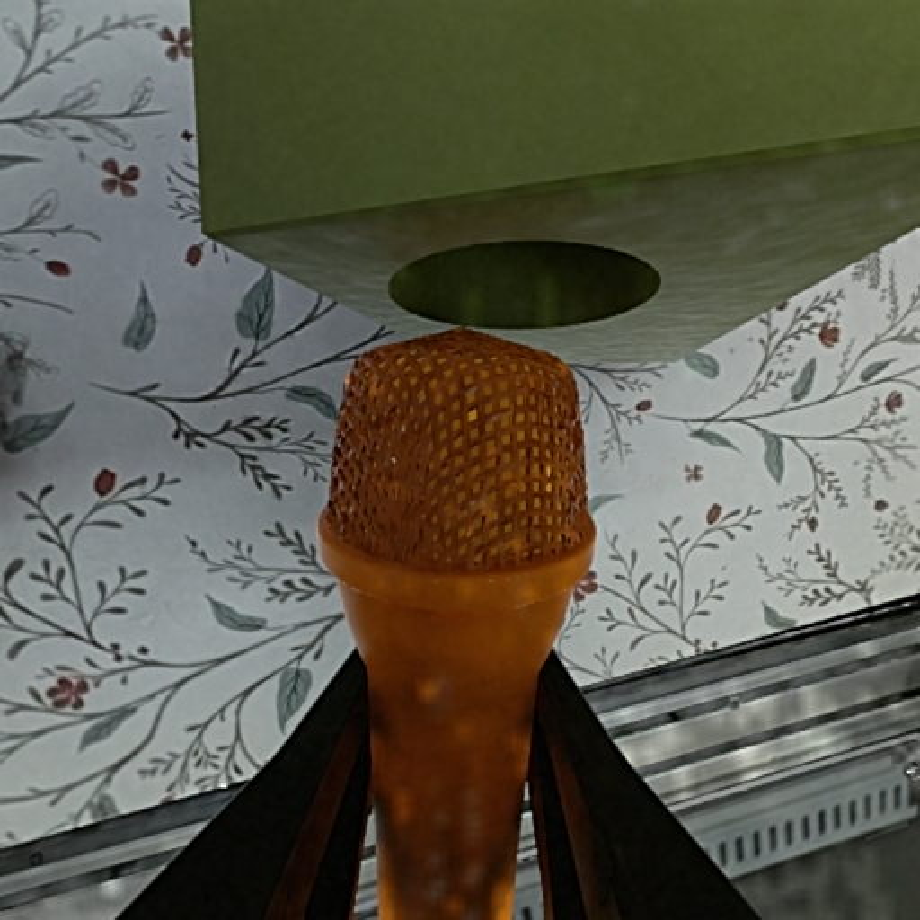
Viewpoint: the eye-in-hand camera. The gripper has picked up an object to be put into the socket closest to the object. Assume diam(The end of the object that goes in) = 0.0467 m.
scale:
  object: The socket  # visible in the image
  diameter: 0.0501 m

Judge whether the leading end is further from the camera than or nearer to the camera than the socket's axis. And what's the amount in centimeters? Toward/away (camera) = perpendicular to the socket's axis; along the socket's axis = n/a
1.18 cm nearer
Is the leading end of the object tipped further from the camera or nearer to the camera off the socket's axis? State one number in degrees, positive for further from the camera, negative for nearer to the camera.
-6
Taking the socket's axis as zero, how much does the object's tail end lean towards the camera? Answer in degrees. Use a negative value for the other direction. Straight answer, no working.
-6
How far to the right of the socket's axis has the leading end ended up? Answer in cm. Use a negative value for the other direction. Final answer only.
-0.96
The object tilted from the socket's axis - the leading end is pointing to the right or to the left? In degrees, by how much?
1° right
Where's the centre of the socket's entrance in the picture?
(516, 300)
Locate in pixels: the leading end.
(462, 326)
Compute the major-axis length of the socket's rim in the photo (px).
274
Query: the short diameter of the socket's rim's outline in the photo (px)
89
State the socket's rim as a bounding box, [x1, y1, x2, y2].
[387, 240, 661, 329]
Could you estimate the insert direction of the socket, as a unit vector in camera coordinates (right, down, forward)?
[0.03, -0.99, -0.12]
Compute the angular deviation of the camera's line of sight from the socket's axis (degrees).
73
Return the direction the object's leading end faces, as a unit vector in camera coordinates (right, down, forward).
[0.03, -0.97, -0.22]
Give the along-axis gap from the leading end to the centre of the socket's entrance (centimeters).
0.79
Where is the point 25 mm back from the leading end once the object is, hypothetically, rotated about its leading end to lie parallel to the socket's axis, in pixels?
(458, 472)
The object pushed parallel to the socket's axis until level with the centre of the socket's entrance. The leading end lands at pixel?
(464, 278)
